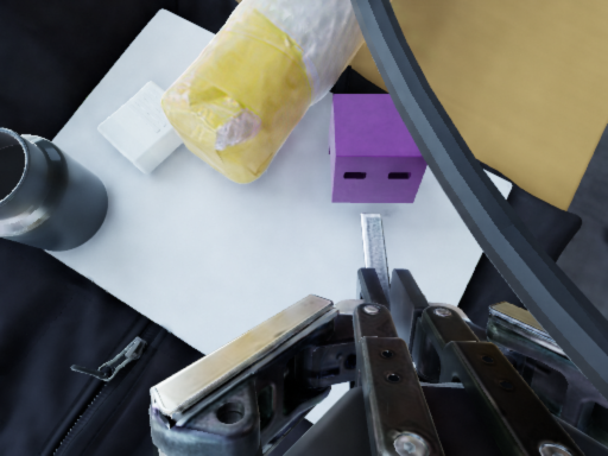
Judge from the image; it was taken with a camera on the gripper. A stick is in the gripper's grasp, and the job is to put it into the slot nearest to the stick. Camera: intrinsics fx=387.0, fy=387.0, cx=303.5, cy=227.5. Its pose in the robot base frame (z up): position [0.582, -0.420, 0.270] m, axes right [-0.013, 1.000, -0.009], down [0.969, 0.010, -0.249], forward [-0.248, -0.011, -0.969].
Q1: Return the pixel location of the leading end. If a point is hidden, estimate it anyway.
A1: [370, 214]
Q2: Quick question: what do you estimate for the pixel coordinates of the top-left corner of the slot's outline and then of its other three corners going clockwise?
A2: [344, 172], [366, 172], [365, 178], [343, 178]
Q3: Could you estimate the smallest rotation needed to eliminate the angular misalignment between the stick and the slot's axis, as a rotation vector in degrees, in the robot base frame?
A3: [0, 1, 0]
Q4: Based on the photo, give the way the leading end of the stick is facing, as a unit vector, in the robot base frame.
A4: [-0.94, 0.00, -0.35]
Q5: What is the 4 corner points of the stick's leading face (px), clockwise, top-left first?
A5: [360, 212], [381, 212], [380, 216], [359, 216]
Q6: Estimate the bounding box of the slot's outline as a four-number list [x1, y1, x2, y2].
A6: [343, 172, 366, 178]
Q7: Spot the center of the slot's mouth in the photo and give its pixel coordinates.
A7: [354, 175]
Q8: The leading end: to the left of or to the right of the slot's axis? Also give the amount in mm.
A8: right, 6.4 mm
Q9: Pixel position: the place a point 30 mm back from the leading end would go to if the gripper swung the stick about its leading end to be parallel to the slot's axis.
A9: [375, 266]
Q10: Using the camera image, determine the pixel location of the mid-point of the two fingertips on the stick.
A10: [381, 288]
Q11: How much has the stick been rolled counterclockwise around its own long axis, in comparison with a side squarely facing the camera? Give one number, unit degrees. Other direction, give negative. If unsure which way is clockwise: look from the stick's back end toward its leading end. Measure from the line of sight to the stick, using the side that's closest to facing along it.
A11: -11
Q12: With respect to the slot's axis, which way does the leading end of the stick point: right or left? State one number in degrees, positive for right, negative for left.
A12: 0
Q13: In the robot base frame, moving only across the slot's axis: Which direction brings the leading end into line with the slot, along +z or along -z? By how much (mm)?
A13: +z, 2.5 mm
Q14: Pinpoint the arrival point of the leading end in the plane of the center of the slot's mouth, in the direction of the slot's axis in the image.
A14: [367, 178]
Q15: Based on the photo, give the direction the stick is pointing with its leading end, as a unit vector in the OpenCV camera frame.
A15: [0.01, -0.82, 0.57]
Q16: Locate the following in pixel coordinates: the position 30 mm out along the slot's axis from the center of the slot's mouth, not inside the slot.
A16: [358, 221]
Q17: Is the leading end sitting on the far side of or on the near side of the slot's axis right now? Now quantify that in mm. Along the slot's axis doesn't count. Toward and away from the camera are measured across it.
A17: far side, 3.8 mm
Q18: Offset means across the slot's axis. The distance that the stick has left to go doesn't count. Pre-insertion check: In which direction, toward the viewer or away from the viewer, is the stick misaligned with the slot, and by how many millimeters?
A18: Away from the viewer, 3.8 mm
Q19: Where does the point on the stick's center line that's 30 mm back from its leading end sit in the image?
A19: [376, 266]
